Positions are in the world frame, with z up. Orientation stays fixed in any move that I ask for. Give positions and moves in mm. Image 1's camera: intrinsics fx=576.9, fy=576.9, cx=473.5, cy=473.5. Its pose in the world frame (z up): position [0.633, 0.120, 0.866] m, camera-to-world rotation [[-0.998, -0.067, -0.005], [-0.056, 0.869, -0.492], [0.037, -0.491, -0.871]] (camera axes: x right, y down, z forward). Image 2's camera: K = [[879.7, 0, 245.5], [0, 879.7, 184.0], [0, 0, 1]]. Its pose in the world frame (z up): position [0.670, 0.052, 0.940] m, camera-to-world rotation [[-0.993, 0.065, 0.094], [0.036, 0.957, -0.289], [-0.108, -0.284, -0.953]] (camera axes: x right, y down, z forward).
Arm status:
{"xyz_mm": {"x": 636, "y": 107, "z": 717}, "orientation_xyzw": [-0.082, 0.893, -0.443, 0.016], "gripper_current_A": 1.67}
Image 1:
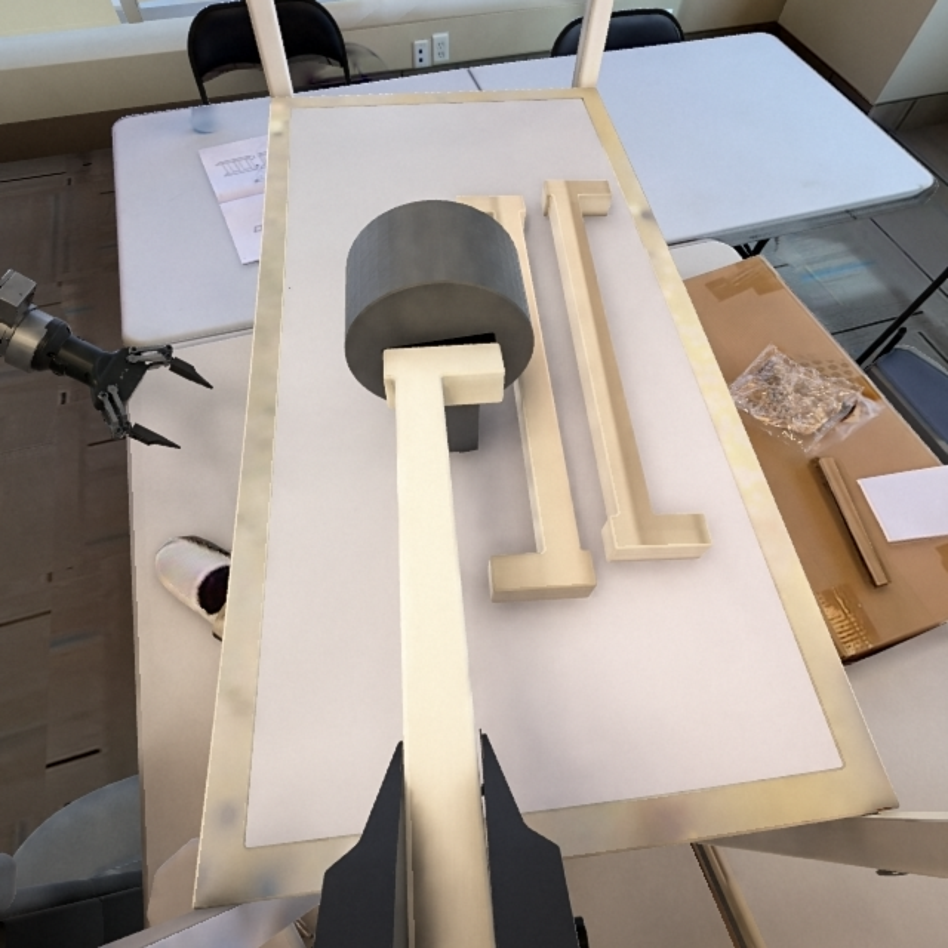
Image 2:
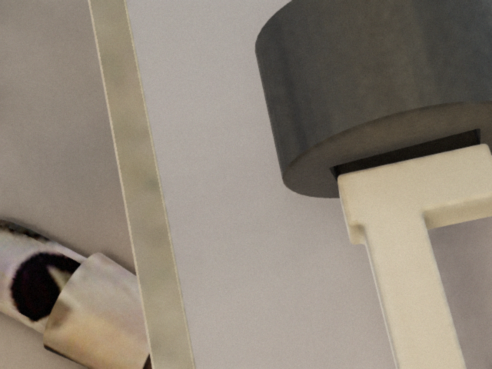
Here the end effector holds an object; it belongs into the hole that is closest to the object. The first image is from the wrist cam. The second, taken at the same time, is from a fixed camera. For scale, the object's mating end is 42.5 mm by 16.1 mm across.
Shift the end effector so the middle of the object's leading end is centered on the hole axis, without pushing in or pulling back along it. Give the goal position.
{"x": 636, "y": 107, "z": 715}
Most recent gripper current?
1.67 A
